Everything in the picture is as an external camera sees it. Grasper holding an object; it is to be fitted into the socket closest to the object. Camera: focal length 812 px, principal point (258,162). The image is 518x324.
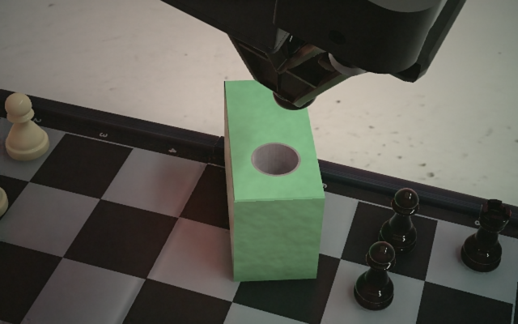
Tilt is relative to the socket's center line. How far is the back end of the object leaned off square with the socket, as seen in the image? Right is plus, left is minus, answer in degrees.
-9.4°
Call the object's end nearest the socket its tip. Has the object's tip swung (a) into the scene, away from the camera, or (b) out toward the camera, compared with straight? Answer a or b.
a
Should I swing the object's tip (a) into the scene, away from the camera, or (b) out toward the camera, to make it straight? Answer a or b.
b
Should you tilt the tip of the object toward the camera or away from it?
toward
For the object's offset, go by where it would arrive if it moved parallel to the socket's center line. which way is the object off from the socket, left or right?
right
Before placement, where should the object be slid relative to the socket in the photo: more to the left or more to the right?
It should be slid more to the left.
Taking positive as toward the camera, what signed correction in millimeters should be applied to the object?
-2.8 mm
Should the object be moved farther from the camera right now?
Yes
